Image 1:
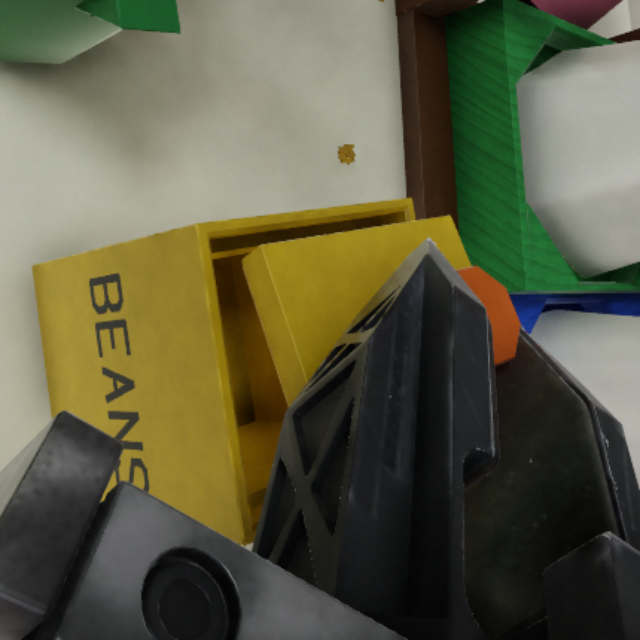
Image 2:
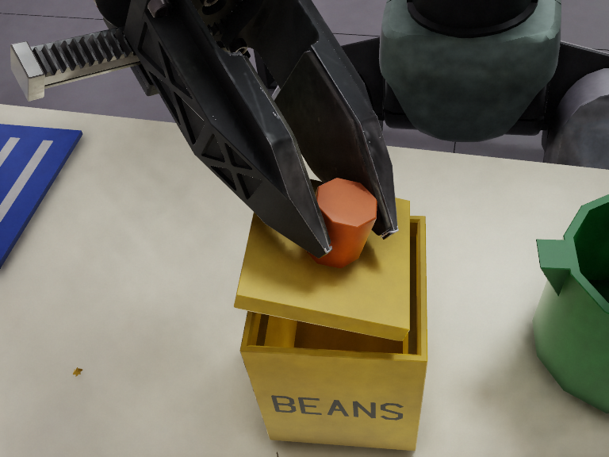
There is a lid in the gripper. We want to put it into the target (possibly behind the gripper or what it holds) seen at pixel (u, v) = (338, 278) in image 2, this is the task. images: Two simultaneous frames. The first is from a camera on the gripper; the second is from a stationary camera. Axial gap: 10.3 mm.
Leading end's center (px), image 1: [384, 363]
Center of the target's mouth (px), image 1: [340, 346]
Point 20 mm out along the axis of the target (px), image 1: [418, 342]
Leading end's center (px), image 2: [324, 259]
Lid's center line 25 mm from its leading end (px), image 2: [346, 203]
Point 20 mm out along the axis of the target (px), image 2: [335, 237]
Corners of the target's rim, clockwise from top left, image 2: [271, 216], [419, 220], [420, 354], [247, 345]
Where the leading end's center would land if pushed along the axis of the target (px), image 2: [327, 280]
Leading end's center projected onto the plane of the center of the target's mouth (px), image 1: [346, 364]
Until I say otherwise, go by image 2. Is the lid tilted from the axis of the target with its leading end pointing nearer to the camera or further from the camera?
Further
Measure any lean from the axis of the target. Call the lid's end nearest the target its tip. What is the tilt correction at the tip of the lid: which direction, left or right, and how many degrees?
Right, 16.1°
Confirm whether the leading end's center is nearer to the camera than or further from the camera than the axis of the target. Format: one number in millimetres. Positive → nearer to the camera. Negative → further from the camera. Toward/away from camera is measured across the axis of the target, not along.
0
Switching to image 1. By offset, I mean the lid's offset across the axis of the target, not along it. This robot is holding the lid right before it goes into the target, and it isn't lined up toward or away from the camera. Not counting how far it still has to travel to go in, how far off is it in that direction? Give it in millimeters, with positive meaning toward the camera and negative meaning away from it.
-1 mm
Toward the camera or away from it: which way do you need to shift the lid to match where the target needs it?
Toward
